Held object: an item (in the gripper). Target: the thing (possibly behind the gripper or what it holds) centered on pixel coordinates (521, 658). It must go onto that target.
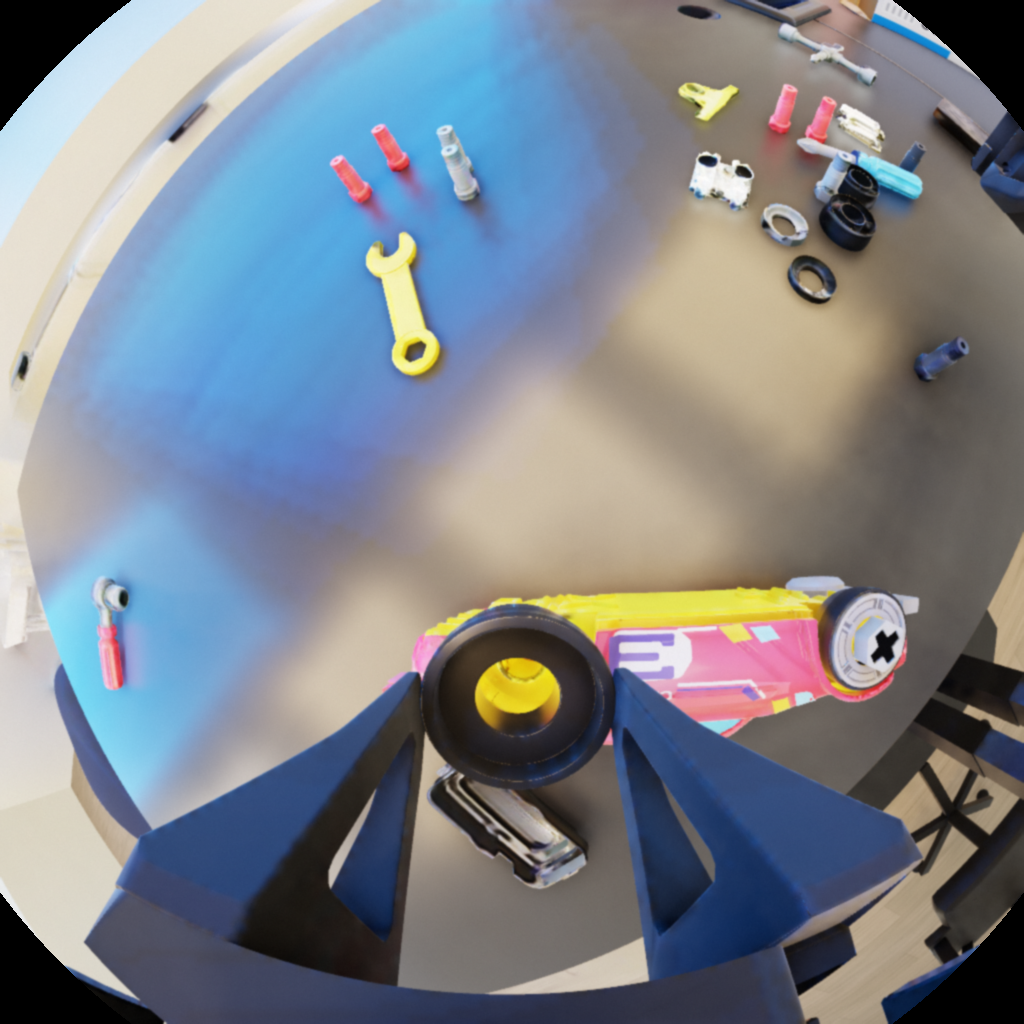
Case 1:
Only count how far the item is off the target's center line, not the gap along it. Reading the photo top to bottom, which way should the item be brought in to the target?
Toward the bottom
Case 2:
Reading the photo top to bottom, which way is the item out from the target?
Toward the top
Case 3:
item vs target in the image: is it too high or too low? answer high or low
high
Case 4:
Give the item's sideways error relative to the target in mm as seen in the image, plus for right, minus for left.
+6.1 mm
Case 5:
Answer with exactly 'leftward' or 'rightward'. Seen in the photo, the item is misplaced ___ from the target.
rightward
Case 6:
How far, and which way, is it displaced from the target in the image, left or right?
6.1 mm right
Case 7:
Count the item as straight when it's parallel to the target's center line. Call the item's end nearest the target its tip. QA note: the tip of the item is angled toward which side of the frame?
Left
